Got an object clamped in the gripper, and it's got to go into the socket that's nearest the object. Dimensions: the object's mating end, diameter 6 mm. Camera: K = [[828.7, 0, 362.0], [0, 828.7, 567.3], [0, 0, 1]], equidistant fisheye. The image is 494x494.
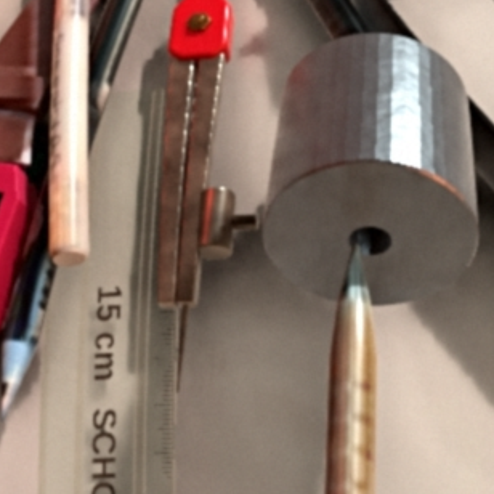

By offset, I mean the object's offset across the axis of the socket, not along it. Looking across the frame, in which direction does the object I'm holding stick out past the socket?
To the left.
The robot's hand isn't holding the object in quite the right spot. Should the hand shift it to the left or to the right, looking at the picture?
It should shift it to the right.
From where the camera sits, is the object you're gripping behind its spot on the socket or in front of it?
In front
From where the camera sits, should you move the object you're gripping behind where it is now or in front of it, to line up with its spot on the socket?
Behind
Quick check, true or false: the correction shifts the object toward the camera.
False
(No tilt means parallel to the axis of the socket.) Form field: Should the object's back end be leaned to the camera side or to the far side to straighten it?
The back end should be leaned 7° to the camera side.
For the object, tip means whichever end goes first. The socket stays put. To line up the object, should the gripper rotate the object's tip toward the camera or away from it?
Rotate the tip 7° away from the camera.
